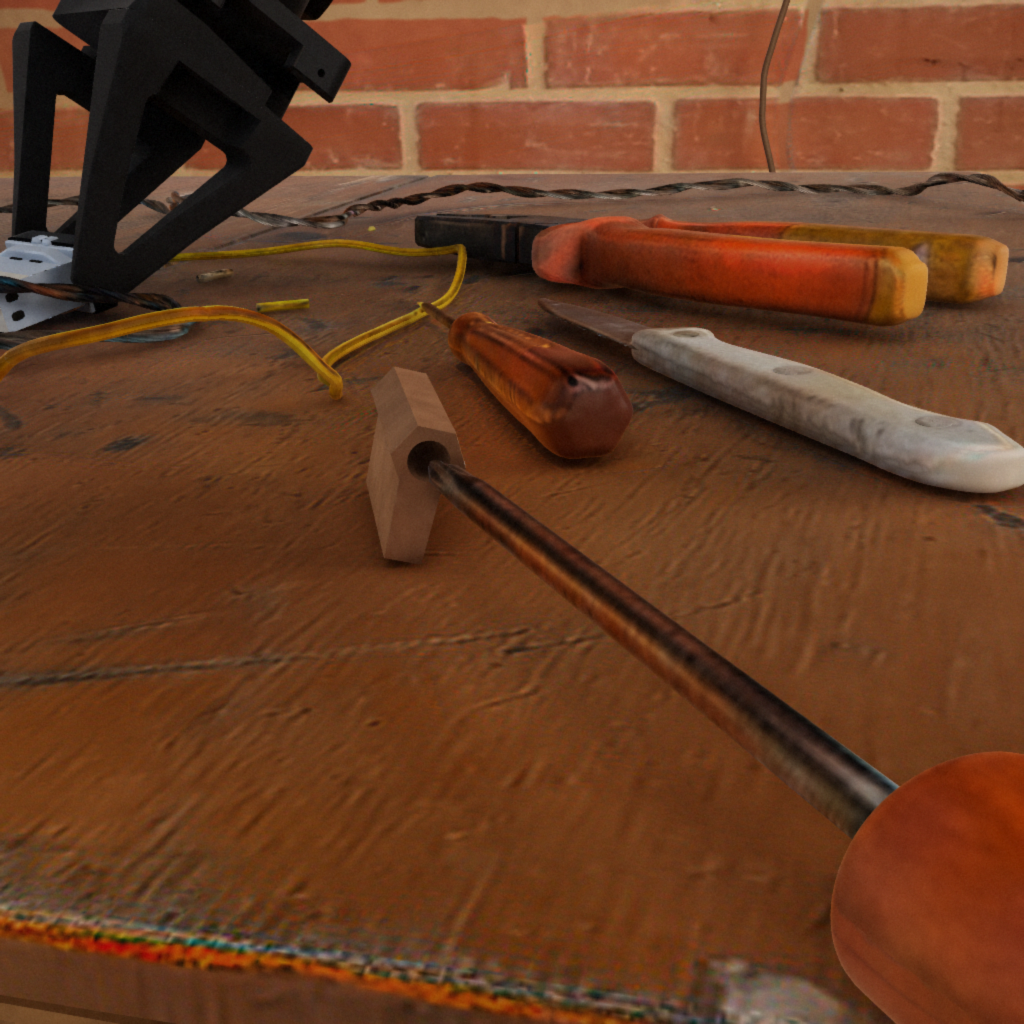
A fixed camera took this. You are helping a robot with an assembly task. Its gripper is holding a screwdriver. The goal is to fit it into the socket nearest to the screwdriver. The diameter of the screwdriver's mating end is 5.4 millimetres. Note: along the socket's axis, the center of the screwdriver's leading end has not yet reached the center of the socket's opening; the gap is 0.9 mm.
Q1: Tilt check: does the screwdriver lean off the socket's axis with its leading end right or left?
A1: Left
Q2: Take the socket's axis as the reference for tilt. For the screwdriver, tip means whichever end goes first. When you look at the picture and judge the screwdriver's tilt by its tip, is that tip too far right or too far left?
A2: The tip is too far left.
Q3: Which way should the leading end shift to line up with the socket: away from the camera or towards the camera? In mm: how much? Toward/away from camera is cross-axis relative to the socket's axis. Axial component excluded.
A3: 0.3 mm towards
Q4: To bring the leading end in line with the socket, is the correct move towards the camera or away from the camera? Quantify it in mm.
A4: 0.3 mm towards
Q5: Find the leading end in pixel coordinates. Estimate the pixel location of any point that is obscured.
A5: (431, 464)
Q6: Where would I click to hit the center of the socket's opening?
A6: (428, 461)
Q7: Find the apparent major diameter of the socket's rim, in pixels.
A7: 44
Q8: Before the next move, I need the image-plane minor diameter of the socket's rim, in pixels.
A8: 41
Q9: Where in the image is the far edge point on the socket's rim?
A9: (436, 480)
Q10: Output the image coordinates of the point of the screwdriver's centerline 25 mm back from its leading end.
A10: (496, 514)
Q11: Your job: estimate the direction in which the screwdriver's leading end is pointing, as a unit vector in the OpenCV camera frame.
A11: [-0.40, -0.30, 0.87]
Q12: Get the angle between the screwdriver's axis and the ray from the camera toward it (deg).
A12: 25
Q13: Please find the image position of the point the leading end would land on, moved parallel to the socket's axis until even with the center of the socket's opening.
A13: (430, 462)
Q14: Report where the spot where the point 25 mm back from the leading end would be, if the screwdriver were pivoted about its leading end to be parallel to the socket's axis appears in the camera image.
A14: (456, 524)
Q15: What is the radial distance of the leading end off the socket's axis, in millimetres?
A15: 0.3
